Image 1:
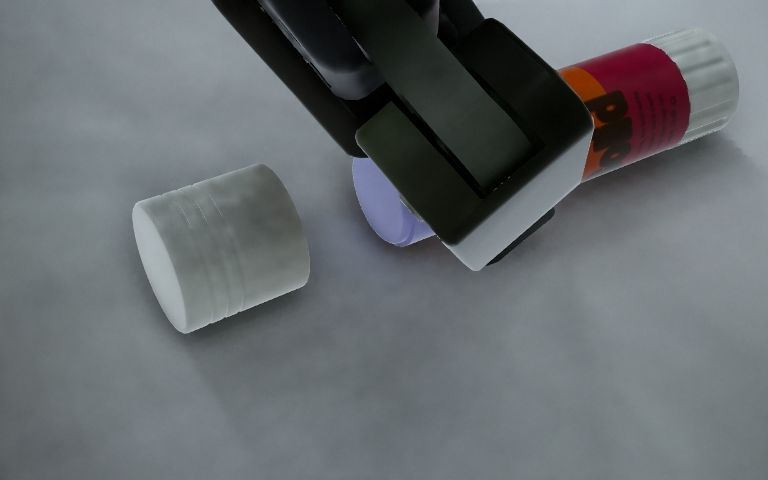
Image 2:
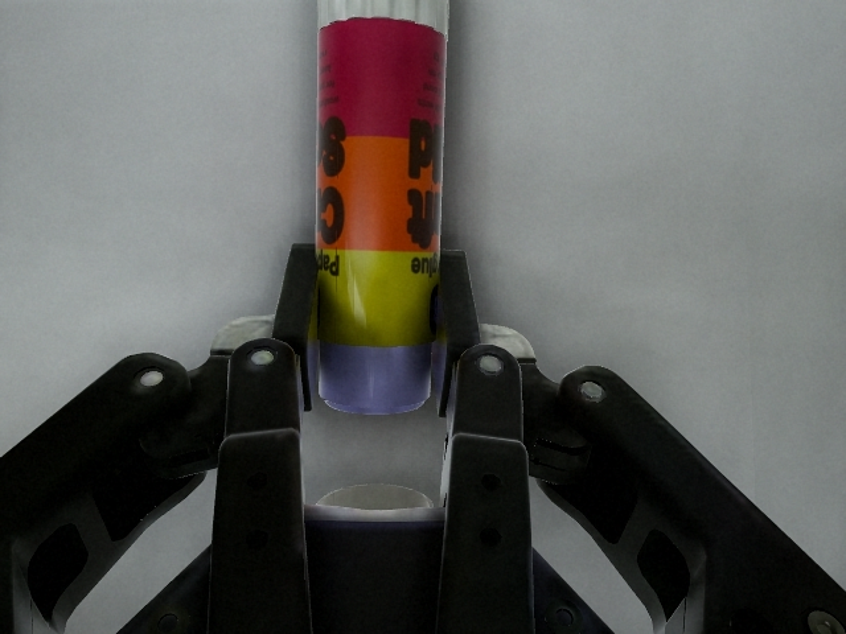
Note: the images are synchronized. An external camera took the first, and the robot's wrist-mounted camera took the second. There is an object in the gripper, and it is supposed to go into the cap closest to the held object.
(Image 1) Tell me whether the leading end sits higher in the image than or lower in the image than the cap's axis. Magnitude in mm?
1.2 mm lower
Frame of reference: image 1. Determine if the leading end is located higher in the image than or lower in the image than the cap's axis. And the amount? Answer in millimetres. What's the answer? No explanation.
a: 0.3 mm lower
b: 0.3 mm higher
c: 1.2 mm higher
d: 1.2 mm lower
d
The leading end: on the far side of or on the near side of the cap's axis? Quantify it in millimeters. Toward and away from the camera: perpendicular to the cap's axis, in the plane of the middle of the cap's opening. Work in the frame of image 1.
1.5 mm to the far side
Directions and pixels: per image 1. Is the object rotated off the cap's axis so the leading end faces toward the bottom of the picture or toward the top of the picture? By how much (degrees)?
0°
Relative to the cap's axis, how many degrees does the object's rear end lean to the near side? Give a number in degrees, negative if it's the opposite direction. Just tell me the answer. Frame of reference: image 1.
1
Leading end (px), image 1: [376, 195]
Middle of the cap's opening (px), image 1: [278, 225]
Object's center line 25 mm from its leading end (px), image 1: [465, 163]
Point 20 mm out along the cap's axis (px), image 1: [356, 197]
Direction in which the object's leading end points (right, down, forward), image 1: [-0.86, 0.33, -0.40]
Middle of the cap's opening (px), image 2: [374, 505]
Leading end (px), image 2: [374, 401]
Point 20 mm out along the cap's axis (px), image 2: [375, 426]
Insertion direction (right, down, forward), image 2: [-0.02, 0.99, 0.11]
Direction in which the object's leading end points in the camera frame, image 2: [-0.03, 0.99, 0.12]
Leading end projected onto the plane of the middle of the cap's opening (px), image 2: [373, 502]
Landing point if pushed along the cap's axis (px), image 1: [278, 231]
